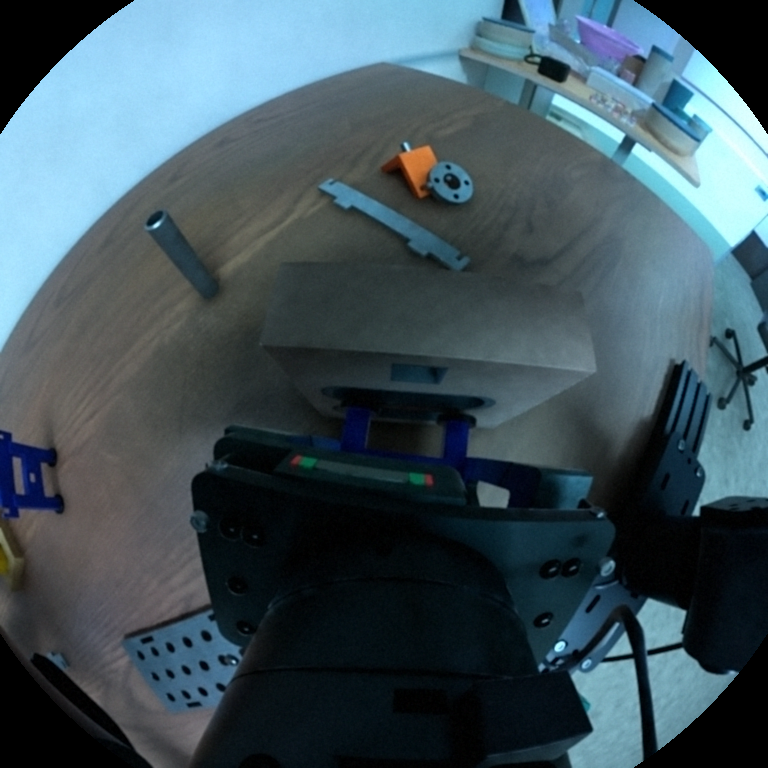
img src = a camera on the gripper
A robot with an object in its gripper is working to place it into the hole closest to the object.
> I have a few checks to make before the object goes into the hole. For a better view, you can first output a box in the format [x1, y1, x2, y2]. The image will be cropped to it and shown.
[200, 260, 490, 550]
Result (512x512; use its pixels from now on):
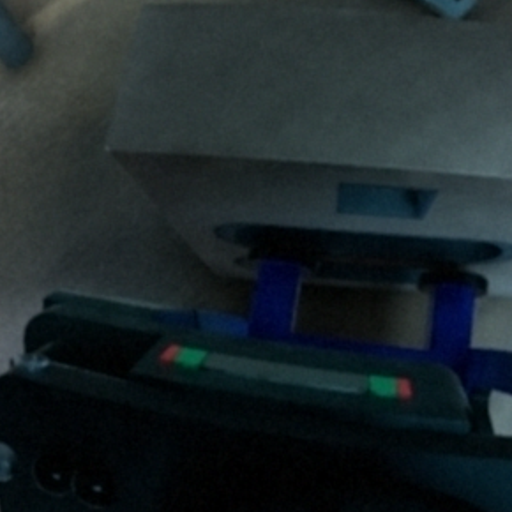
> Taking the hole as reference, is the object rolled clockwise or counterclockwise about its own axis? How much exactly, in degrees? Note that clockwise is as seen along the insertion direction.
0°
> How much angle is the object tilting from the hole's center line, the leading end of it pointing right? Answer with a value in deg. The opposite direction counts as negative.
4
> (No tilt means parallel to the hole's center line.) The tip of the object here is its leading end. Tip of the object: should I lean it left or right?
Left.
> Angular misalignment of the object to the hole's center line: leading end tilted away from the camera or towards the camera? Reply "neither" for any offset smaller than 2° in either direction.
neither
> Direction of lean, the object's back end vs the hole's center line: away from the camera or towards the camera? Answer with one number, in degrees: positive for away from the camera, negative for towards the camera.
0
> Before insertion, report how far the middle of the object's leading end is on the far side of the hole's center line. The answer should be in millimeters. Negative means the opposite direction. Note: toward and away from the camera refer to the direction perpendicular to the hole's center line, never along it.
12.3
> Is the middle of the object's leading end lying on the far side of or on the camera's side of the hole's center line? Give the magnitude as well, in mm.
far side, 12.3 mm
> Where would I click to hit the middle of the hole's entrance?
[369, 245]
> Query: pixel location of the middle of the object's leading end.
[368, 268]
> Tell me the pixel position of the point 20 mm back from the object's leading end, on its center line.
[360, 333]
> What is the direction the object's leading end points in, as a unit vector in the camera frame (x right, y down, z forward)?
[0.14, -0.95, 0.29]
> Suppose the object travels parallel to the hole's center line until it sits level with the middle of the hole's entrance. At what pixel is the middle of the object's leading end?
[369, 256]
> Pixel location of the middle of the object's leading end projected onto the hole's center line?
[368, 258]
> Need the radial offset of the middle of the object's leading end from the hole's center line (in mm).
12.3 mm
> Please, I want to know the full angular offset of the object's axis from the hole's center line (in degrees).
4°
